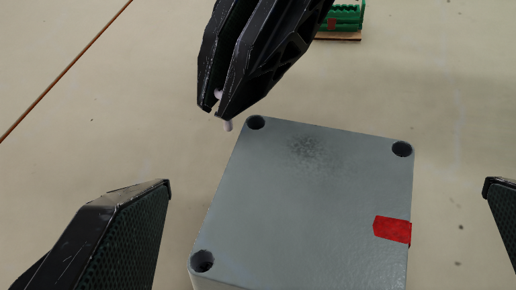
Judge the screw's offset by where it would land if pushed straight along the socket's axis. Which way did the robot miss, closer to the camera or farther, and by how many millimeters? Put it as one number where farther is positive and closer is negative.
-2.6 mm

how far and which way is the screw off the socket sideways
12.4 mm left

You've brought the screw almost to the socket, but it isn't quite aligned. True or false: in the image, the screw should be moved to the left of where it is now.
False

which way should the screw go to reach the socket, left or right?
right
